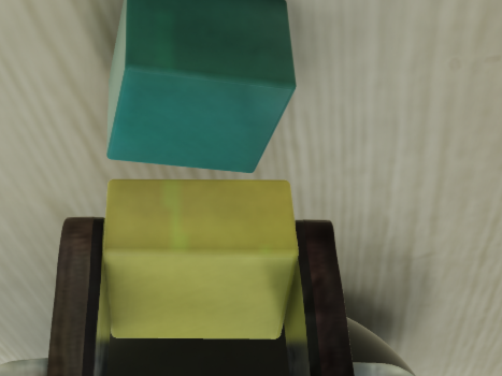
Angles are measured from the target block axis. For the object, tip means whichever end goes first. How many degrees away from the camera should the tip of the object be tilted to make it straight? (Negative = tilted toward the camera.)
-8°
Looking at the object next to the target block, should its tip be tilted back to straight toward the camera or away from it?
Its tip should be tilted back toward the camera.
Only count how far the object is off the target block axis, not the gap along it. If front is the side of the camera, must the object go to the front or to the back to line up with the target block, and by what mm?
To the back, 4.0 mm.
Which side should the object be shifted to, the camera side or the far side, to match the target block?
The far side, 4.0 mm.
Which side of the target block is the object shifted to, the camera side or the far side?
The camera side, 4.0 mm.
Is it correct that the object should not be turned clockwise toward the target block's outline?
No
